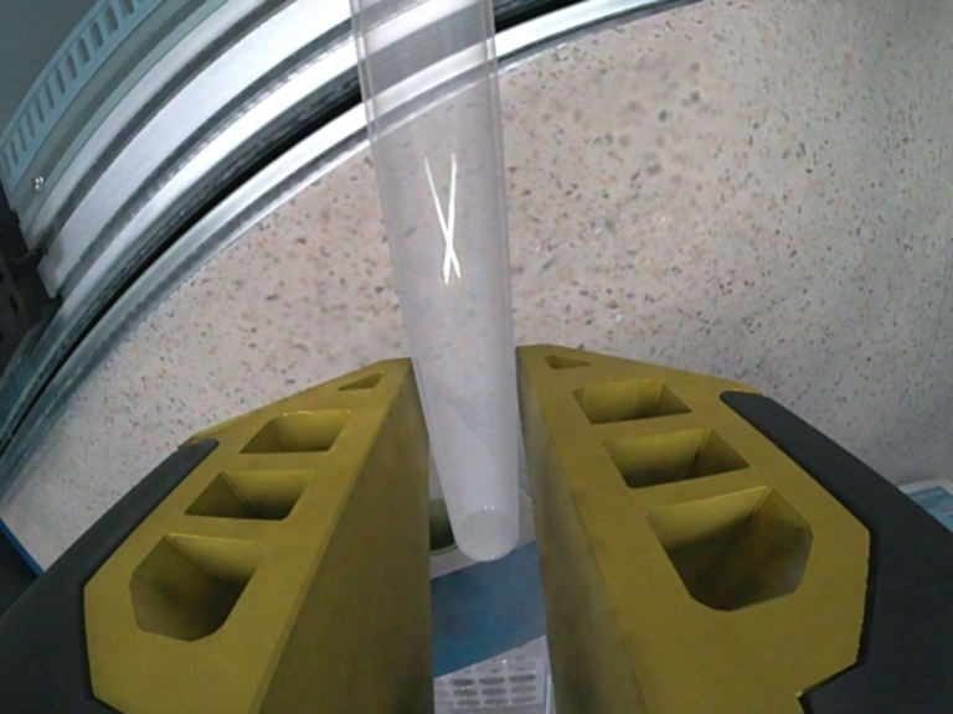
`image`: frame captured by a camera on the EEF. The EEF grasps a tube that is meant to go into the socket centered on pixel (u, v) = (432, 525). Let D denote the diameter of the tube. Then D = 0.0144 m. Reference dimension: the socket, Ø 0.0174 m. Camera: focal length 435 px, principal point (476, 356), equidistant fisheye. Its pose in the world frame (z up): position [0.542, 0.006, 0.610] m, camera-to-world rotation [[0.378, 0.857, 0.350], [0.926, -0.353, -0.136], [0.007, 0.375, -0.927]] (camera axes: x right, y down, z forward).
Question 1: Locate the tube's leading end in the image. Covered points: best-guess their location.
(486, 533)

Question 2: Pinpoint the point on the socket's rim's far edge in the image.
(430, 503)

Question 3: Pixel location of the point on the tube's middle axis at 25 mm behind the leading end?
(477, 467)

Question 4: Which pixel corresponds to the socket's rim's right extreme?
(466, 520)

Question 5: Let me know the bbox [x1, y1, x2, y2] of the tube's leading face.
[455, 507, 518, 561]

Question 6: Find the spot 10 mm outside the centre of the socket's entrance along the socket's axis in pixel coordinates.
(426, 496)

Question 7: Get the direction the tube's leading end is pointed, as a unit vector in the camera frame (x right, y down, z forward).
[0.08, 0.79, 0.61]

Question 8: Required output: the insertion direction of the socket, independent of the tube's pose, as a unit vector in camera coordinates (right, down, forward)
[0.09, 0.92, 0.37]

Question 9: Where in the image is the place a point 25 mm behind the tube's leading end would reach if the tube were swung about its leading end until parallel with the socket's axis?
(476, 443)

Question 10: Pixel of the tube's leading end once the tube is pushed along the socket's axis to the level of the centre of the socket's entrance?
(488, 548)

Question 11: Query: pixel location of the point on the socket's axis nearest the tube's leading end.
(429, 511)

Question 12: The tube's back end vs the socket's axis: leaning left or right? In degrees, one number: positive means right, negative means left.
-2.0

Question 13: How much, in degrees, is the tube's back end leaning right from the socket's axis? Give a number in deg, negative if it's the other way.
-2.0

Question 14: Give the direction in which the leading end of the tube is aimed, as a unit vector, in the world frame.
[0.92, -0.28, -0.27]

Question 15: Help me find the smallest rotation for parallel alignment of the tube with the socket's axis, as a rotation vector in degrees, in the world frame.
[-5, -15, 0]

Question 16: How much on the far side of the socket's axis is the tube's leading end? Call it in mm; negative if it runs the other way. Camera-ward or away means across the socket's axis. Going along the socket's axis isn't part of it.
-10.7

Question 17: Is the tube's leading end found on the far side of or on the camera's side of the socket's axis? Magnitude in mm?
10.7 mm to the camera's side

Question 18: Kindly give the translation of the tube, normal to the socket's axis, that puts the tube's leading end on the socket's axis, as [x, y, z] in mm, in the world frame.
[-4.0, -13.2, -8.9]

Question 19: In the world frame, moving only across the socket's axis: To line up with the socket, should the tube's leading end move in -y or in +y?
-y

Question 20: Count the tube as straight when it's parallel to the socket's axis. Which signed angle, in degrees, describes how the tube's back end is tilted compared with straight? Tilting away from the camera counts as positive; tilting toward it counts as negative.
-15.4°

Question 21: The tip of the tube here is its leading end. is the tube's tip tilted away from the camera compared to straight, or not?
yes
